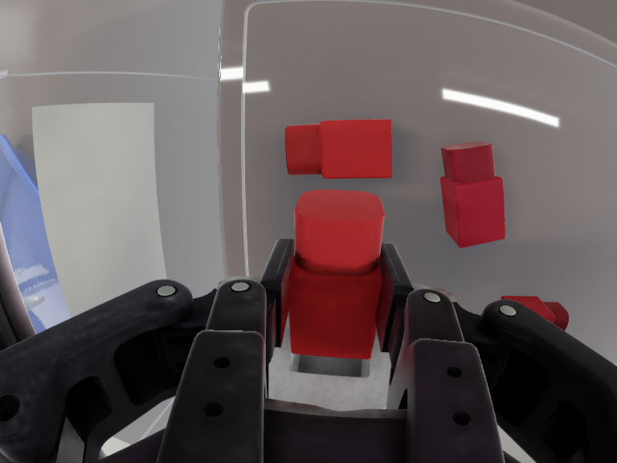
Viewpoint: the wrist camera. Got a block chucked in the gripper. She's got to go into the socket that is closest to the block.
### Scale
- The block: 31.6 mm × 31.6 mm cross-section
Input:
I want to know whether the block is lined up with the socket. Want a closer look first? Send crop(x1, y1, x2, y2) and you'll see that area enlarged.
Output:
crop(190, 170, 460, 440)
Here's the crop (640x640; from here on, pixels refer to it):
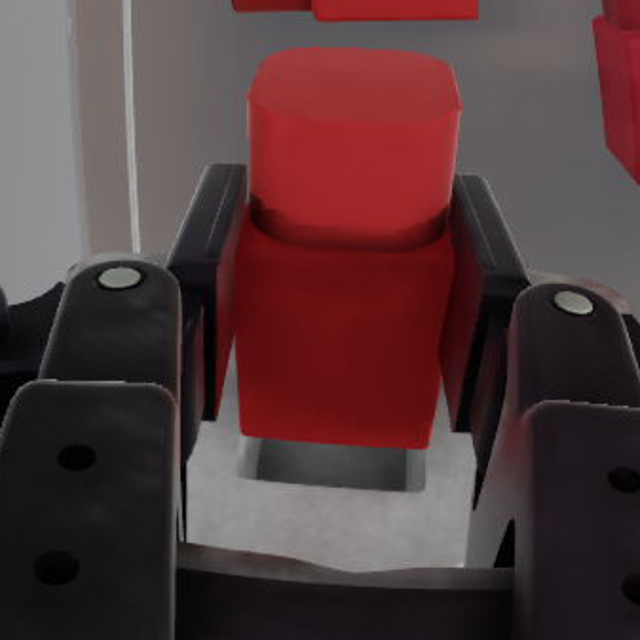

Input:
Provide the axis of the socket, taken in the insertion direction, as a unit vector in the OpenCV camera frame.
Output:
[0.02, 0.78, 0.62]

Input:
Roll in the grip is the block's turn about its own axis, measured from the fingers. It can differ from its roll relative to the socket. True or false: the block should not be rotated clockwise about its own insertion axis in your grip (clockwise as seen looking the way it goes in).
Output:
True

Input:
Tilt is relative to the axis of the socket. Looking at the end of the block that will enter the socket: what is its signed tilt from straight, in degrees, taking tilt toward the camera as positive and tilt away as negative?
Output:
12.8°

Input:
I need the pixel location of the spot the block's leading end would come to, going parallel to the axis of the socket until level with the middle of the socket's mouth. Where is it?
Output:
[338, 404]

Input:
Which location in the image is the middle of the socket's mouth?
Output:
[336, 406]

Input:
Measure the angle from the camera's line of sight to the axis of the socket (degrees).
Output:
31.2°

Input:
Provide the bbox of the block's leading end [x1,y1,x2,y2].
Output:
[238, 319, 429, 451]

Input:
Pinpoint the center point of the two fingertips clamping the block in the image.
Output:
[344, 228]

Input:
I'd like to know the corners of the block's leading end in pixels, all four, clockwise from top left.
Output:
[265, 319], [425, 329], [429, 451], [238, 436]

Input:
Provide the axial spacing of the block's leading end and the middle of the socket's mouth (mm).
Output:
8.5 mm
